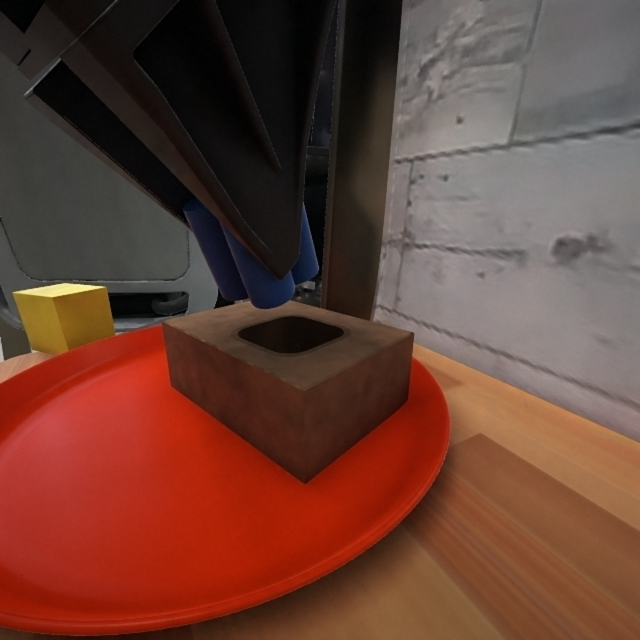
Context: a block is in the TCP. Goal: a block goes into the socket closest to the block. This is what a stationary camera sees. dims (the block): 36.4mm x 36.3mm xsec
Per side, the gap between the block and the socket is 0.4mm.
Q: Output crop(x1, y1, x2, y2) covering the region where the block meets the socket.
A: crop(150, 190, 390, 430)
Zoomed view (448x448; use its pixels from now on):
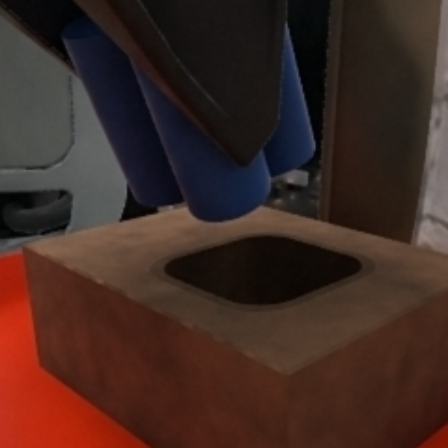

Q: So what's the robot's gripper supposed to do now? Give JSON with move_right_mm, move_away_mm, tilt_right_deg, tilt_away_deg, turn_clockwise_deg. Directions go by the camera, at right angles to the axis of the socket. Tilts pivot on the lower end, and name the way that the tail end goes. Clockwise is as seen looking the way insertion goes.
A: {"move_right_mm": 8.1, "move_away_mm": -12.6, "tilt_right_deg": 14, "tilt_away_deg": 18, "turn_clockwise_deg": 7}

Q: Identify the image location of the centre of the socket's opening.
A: (263, 265)

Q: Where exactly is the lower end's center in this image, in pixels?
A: (225, 170)

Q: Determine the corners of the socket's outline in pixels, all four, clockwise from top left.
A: (146, 266), (267, 231), (378, 264), (258, 313)

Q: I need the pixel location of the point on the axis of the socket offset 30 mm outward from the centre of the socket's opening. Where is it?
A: (260, 132)

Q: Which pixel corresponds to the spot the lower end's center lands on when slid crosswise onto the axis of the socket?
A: (261, 181)

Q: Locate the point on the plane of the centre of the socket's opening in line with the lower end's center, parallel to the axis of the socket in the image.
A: (228, 248)
